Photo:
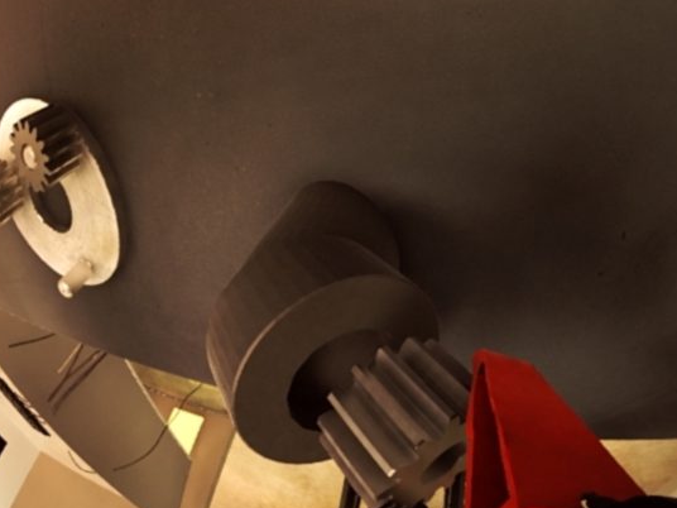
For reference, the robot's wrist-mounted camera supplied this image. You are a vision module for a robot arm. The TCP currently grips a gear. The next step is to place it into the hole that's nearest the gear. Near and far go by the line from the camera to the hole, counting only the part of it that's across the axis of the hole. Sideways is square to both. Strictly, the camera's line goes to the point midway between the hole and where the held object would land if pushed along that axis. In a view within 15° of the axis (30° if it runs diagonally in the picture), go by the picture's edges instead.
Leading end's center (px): x=384, y=398
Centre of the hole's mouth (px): x=347, y=384
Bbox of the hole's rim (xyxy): [287, 328, 400, 431]
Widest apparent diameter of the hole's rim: 130 px
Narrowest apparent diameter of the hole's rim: 83 px
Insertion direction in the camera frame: [-0.60, -0.42, 0.68]
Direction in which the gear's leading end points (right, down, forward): [-0.61, -0.48, 0.63]
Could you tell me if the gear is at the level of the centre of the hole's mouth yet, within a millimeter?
No
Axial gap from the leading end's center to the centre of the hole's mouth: 21.2 mm
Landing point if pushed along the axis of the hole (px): x=346, y=355
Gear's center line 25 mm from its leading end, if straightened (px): x=443, y=460
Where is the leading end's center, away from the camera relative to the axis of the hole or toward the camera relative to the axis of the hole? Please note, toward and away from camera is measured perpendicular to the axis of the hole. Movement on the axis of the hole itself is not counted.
Toward
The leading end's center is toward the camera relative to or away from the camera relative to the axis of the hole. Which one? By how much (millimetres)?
Toward, 11.4 mm
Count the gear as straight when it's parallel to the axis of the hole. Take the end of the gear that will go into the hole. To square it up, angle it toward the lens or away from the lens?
Away from the lens
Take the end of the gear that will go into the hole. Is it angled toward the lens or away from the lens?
Toward the lens
